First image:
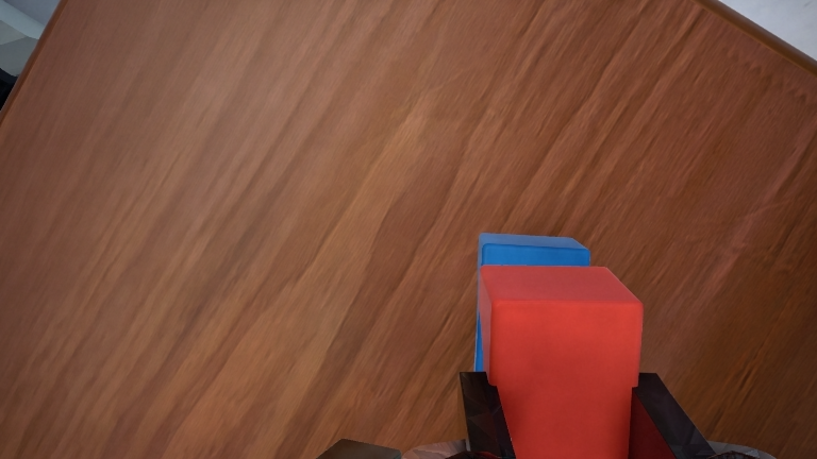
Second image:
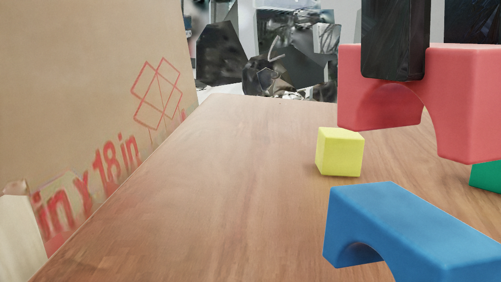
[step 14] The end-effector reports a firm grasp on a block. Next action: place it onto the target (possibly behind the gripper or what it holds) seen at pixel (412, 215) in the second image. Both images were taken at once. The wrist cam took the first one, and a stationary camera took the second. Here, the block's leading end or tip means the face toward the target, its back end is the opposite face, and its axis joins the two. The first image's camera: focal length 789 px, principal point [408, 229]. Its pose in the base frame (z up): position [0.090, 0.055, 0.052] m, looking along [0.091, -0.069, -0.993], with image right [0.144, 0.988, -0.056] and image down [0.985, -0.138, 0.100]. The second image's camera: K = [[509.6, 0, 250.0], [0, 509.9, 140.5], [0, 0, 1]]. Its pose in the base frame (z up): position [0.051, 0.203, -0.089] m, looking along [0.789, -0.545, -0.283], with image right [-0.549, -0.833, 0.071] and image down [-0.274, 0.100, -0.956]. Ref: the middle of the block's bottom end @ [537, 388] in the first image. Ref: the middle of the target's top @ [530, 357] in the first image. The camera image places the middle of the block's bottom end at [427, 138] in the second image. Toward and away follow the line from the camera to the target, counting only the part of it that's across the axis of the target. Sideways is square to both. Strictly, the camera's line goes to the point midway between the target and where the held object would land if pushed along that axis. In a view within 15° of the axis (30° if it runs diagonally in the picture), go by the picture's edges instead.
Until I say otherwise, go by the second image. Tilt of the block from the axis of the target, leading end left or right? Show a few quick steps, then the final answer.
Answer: Leading end at [427, 138]
20 mm back along its center line: [430, 75]
If it were straight, that would be at [438, 76]
The difference has a component of 7.2 px left
At about 3.42 px/mm, that's 7.2 / 3.42 = 2.1 mm
Its back end leans asin(2.1 / 20) = 6° that way, so its leading end points right
Answer: Right
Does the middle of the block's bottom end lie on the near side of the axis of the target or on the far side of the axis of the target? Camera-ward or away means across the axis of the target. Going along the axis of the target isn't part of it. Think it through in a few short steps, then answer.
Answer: The second image: leading end at [427, 138], target at [412, 215]
The first image: leading end at [537, 388], target at [530, 357]
Let g be the gap along the axis, d the offset away from the second image's camera, and s the offset to the right in the second image
s ≈ 0.3 mm
In the second image it looks 24.7 mm out along the axis: 0.93 g + 0.38 d = 24.7
In the first image it looks -0.8 mm across the axis (right is positive): -0.92 d - 0.4 s = -0.8
Solving: g = 26.3 mm, d = 0.7 mm
Answer: Far side
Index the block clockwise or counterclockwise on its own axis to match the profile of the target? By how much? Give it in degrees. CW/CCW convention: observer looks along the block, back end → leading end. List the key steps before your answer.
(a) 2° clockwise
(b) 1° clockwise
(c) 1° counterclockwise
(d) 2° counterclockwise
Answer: Across its leading end, its midline runs from [390, 143] to [461, 134]
Matched to the target, that would run from [389, 143] to [462, 134]
So it's rolled about 2° counterclockwise
Answer: a
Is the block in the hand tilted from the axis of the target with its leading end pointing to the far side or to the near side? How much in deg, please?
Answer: Near side, 2°
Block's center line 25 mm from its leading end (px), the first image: [556, 436]
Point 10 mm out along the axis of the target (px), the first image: [533, 367]
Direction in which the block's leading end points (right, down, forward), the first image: [0.01, -0.20, 0.98]
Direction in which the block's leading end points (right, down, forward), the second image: [0.02, 0.98, 0.22]
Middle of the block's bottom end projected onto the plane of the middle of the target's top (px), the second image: [413, 214]
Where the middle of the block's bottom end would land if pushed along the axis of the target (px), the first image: [527, 358]
